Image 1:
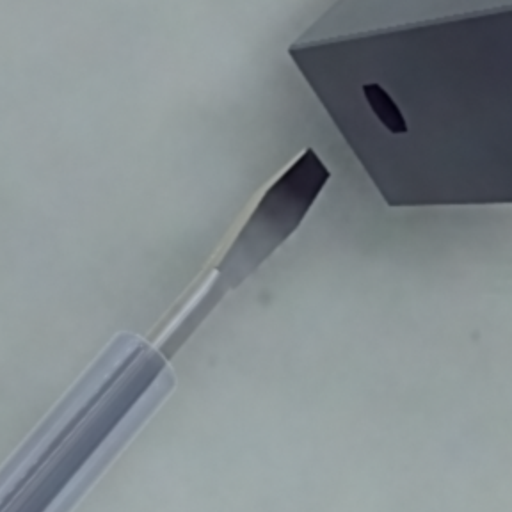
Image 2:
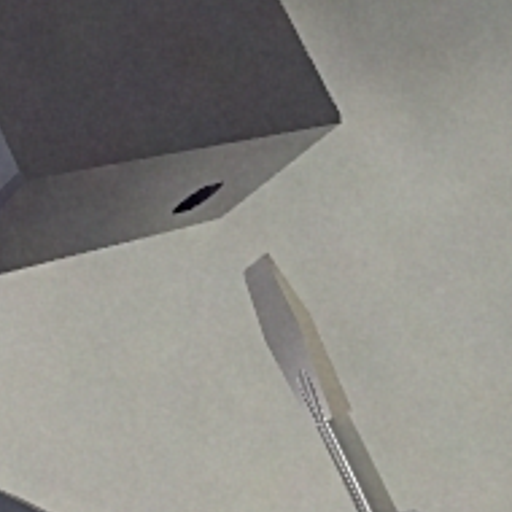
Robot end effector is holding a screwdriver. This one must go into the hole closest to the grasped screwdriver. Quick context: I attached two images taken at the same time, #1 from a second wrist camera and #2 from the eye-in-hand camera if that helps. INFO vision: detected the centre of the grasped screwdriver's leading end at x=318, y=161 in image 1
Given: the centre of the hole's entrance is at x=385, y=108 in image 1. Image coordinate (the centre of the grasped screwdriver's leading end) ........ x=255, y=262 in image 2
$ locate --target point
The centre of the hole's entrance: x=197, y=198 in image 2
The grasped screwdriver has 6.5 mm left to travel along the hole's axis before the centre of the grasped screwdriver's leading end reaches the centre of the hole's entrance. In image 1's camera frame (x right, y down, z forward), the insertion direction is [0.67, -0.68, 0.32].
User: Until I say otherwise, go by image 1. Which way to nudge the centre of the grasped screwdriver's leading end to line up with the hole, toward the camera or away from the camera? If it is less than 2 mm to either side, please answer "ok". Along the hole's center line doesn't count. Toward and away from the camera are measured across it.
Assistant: toward

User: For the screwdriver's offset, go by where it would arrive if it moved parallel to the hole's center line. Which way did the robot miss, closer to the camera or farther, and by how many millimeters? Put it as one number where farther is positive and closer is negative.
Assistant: +2.4 mm

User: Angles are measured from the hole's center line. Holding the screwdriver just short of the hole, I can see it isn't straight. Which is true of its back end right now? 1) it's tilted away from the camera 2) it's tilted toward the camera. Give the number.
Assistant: 2

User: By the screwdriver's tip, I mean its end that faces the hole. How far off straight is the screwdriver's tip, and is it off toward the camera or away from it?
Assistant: 2°, away from the camera

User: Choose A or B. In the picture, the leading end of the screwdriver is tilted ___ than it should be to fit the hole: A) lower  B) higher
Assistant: B
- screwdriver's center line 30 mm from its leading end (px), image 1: x=92, y=423
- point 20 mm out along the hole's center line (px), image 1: x=225, y=266
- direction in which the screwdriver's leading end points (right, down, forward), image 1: [0.60, -0.72, 0.35]
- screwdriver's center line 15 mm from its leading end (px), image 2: x=338, y=431
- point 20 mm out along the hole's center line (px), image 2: x=309, y=425
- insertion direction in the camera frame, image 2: [-0.45, -0.88, 0.17]
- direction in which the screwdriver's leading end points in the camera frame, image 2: [-0.44, -0.86, 0.26]
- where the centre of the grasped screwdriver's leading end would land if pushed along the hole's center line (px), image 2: x=220, y=192
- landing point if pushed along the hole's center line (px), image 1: x=368, y=112
